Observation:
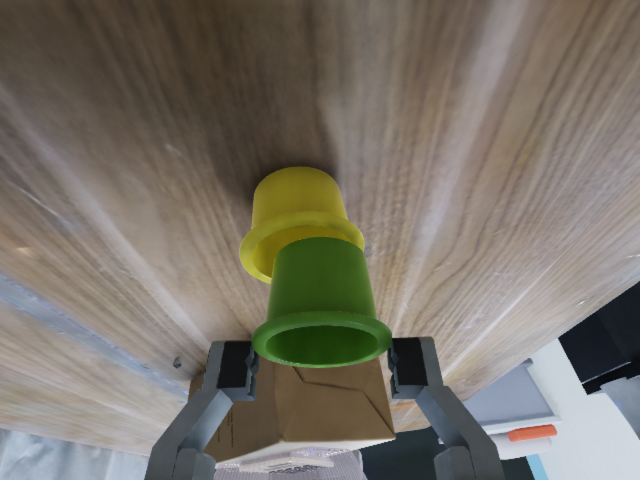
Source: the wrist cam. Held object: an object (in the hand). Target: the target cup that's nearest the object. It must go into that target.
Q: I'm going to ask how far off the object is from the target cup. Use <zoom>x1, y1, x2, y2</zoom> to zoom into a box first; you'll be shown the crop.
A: <zoom>200, 190, 460, 450</zoom>
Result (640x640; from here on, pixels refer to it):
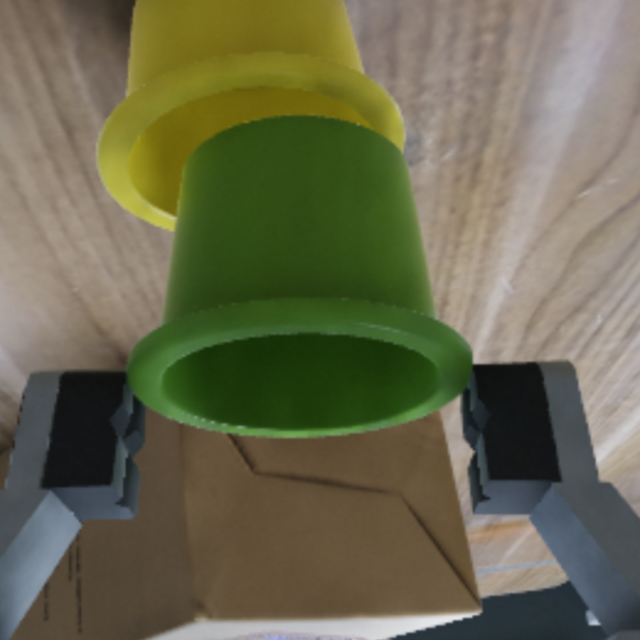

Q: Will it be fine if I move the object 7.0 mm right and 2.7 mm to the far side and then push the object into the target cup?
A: No. That move goes the wrong way. Swing the object's rear end 5° right, pivoting on its leading end. Move the object 7.0 mm left and 2.7 mm to the far side. Then push it straight in.

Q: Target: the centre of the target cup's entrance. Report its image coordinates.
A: x=254, y=166

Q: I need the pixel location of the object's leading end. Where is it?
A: x=296, y=180

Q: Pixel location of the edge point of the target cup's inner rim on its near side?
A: x=242, y=90

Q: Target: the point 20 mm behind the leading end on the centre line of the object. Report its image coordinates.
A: x=298, y=287

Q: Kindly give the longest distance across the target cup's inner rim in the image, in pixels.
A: 249

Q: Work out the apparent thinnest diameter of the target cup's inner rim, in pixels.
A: 136

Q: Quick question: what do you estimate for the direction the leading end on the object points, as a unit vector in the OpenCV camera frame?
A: [-0.02, -0.81, 0.59]

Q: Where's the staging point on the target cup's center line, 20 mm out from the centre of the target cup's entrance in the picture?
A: x=264, y=267

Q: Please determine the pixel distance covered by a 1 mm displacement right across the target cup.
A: 5.6

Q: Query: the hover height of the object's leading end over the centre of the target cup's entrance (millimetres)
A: 5.6

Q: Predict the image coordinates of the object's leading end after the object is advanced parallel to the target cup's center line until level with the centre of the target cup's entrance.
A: x=292, y=153

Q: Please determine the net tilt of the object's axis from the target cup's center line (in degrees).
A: 5
